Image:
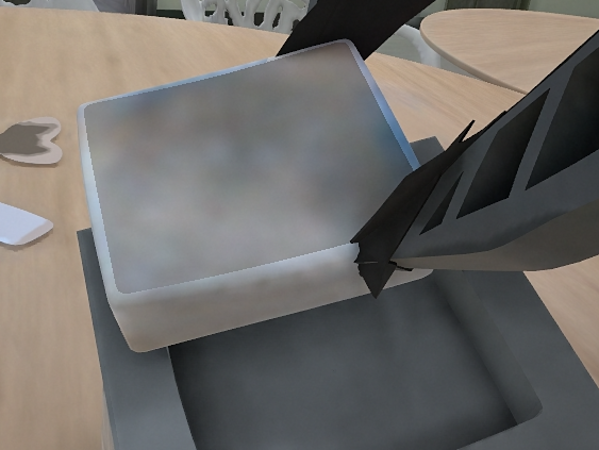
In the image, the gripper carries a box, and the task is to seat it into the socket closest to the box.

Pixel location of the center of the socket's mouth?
(338, 342)
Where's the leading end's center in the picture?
(256, 220)
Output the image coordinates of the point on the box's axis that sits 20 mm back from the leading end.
(246, 160)
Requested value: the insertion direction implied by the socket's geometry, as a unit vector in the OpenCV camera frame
[-0.07, 0.65, 0.76]
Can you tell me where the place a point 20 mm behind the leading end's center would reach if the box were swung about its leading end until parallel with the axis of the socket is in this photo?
(254, 163)
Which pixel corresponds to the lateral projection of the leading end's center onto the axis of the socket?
(341, 331)
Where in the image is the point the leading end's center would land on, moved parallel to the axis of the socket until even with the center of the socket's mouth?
(256, 233)
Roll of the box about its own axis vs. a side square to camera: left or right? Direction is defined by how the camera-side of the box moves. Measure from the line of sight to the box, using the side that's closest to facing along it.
right
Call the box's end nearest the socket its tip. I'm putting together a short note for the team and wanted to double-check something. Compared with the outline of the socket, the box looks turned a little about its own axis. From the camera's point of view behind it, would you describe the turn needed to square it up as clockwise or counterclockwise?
Counterclockwise
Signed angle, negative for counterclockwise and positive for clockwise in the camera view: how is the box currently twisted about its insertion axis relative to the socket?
4°
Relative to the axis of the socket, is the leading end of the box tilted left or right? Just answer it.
right
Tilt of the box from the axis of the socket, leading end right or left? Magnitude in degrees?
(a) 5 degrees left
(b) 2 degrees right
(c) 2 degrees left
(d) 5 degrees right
d
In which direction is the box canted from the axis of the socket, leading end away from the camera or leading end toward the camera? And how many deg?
toward, 2 degrees
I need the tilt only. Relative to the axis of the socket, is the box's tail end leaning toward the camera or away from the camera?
away
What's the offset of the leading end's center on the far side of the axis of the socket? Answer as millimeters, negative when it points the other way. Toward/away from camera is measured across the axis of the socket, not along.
25
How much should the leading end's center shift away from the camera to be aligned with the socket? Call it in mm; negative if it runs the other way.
-25
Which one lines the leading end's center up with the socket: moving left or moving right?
right
